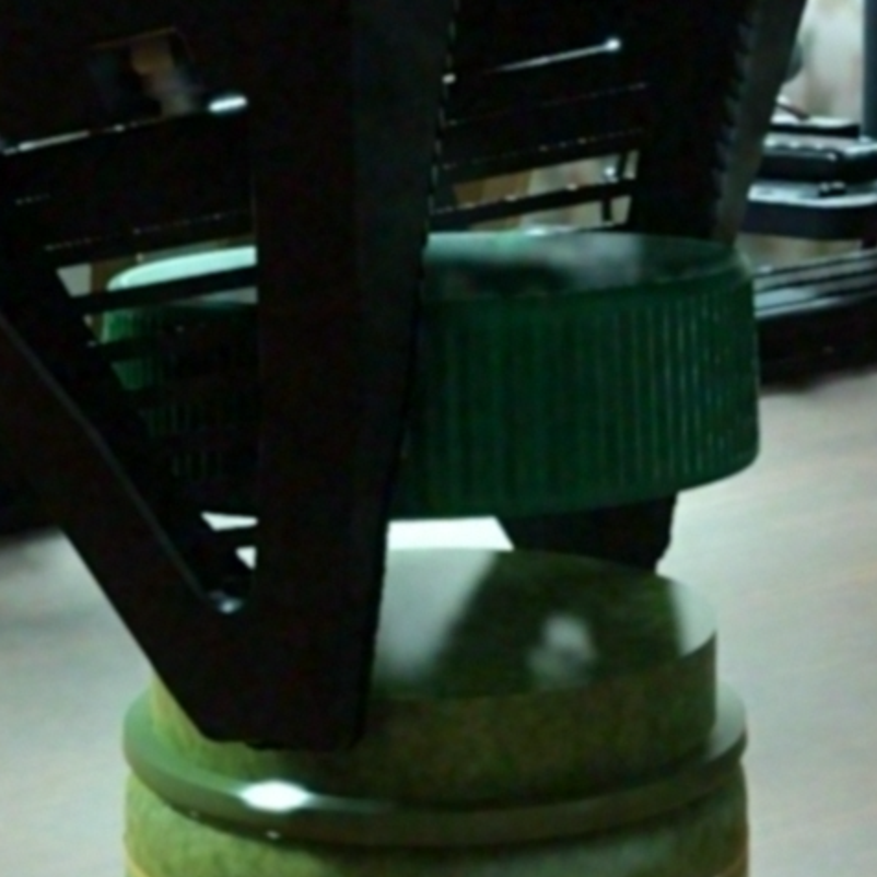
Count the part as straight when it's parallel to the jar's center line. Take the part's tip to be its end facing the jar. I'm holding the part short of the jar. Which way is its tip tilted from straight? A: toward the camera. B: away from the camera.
A

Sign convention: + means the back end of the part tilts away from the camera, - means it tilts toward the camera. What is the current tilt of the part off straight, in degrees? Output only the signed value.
+2

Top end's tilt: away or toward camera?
away
